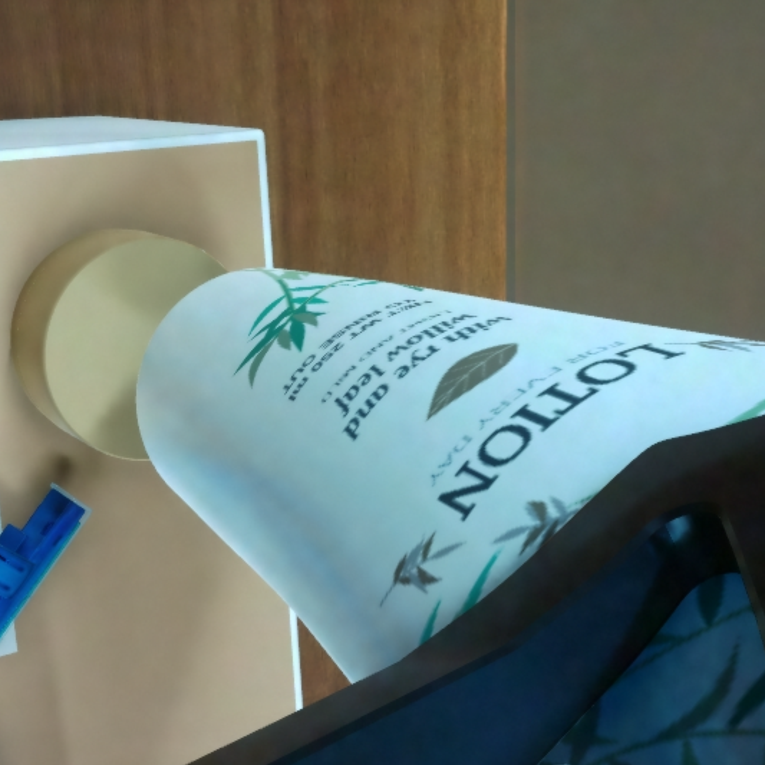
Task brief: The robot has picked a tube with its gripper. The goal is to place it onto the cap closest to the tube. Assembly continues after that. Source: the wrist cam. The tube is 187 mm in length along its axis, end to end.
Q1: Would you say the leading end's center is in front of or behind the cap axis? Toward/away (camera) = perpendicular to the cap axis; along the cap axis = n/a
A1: Behind
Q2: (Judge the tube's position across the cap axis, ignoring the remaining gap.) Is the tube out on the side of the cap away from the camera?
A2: Yes
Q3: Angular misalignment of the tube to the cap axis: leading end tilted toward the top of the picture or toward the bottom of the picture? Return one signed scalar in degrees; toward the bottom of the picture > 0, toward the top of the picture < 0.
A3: 1
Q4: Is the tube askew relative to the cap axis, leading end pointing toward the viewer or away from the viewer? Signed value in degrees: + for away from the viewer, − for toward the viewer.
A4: 9
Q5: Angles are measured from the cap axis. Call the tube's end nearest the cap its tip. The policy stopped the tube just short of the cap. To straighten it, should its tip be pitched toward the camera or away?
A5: Its tip should be pitched toward the camera.
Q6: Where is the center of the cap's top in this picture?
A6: [154, 351]
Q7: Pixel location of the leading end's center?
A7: [259, 395]
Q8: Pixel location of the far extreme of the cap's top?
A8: [246, 389]
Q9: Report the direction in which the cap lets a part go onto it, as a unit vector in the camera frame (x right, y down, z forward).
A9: [-0.53, -0.20, 0.83]
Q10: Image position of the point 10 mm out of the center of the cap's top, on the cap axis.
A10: [173, 359]
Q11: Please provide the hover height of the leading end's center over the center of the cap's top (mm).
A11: 33 mm
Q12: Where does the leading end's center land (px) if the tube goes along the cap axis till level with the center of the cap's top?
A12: [187, 365]
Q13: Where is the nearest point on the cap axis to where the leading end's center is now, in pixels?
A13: [224, 380]
